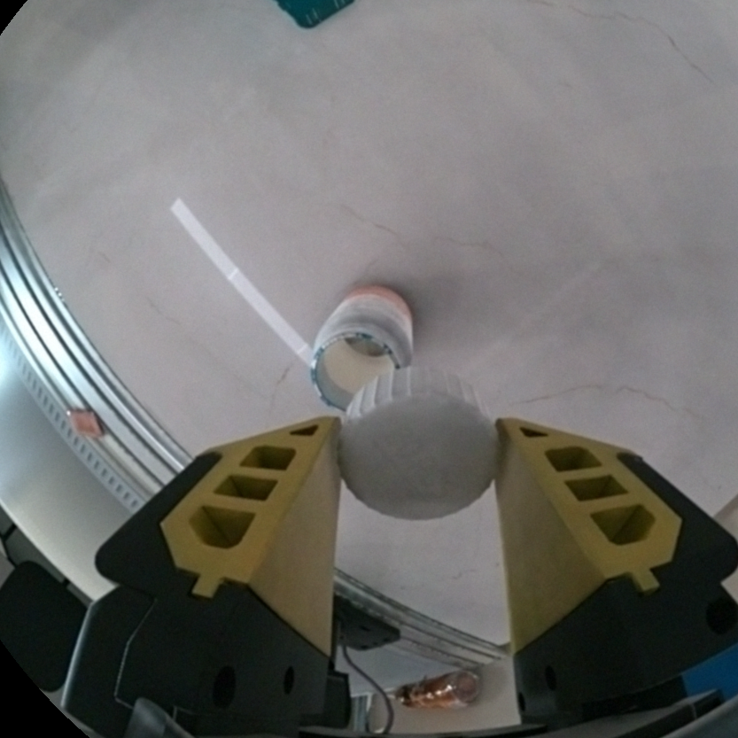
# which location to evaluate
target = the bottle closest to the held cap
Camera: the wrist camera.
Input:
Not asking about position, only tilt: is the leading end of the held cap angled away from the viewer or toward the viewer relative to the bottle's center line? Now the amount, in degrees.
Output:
0°
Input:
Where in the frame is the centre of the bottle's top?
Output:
[355, 377]
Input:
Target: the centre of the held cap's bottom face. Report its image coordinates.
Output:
[417, 433]
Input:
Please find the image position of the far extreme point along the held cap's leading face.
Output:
[406, 488]
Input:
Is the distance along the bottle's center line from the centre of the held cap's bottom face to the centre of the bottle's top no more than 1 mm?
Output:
No
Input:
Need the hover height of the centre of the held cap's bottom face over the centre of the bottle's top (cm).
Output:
3.88 cm
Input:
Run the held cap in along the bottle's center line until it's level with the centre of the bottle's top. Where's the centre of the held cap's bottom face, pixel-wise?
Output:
[415, 377]
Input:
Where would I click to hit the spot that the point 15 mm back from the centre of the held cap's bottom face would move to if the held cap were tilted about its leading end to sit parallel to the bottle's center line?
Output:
[418, 466]
